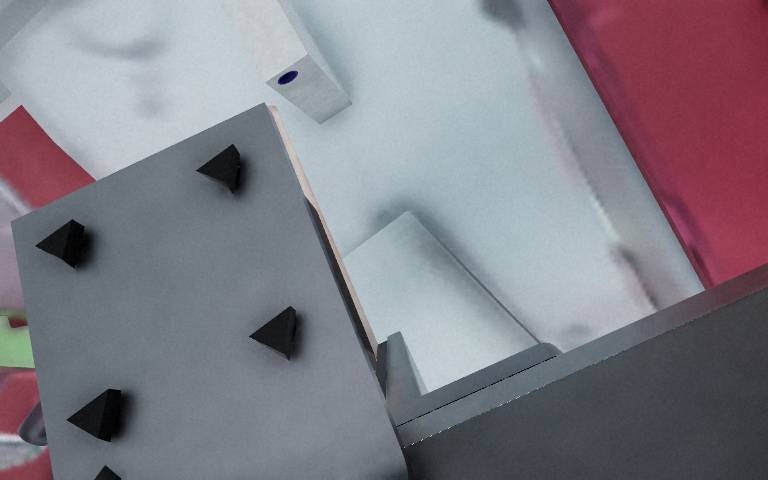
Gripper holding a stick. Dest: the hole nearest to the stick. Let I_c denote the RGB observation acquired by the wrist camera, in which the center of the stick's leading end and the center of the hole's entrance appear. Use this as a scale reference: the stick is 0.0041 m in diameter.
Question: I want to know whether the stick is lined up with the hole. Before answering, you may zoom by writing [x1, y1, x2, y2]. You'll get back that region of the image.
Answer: [160, 60, 340, 240]
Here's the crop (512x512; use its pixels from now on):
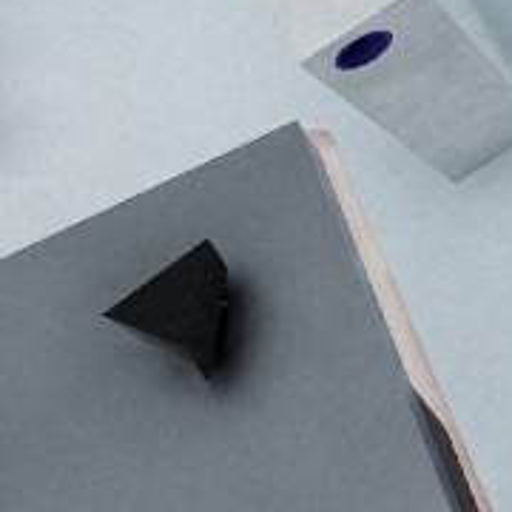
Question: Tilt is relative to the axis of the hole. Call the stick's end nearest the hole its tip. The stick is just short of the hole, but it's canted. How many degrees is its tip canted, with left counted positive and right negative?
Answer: -5°
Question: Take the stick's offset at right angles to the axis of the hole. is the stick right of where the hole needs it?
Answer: no
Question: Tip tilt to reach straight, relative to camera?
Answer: 6° toward the camera.
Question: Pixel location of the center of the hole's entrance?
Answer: (363, 50)
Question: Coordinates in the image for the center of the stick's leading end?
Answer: (311, 138)
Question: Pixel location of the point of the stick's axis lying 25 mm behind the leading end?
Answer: (401, 351)
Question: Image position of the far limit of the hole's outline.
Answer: (368, 60)
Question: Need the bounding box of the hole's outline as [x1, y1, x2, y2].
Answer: [339, 33, 387, 66]
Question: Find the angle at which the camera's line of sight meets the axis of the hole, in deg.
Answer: 66°
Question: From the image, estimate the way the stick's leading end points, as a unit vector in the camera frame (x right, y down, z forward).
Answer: [-0.40, -0.89, 0.21]
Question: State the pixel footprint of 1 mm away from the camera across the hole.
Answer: 4.2
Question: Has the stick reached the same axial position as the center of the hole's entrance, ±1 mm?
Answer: No
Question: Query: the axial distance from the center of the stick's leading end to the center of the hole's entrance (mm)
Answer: 5 mm
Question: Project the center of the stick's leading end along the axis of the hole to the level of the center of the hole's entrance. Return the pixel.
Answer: (287, 96)
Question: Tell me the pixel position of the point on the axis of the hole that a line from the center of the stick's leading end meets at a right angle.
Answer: (387, 92)
